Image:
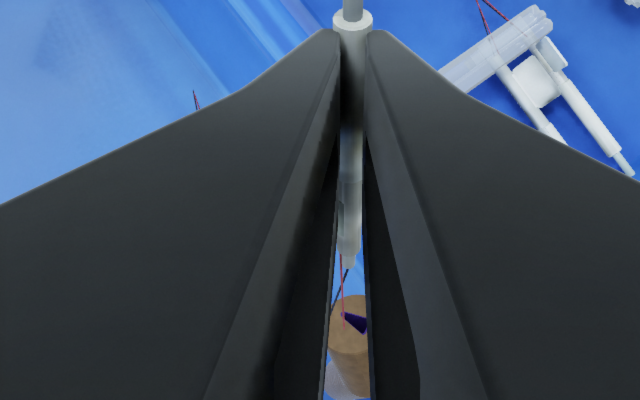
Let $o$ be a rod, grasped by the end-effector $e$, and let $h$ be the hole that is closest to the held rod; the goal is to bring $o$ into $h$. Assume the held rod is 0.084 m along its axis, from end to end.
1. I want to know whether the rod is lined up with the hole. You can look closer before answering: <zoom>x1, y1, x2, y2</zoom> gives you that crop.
<zoom>250, 210, 440, 400</zoom>
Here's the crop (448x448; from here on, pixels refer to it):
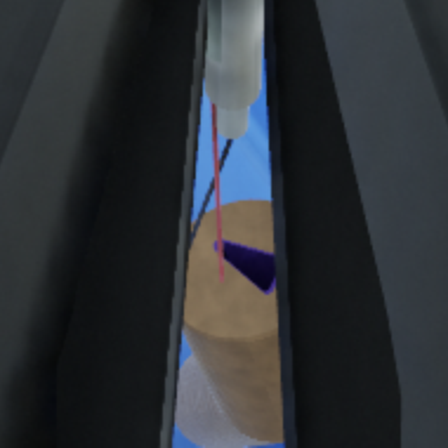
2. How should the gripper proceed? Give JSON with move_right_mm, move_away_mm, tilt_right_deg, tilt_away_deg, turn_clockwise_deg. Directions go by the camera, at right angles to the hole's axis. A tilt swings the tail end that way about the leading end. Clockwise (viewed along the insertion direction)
{"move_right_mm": 3.8, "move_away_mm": 5.8, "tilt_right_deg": -11, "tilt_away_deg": 7, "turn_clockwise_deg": 0}
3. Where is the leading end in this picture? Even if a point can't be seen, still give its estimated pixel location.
(202, 273)
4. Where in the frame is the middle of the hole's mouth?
(243, 266)
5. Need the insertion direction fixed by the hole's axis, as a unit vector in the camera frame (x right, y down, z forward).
[0.25, 0.67, 0.70]
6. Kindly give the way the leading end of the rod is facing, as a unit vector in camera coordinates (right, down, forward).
[0.02, 0.64, 0.77]
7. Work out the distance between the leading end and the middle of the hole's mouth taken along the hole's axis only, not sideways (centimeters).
0.98 cm
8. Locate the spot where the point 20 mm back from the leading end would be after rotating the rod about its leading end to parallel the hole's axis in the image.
(145, 142)
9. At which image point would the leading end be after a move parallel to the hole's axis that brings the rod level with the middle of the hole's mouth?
(225, 328)
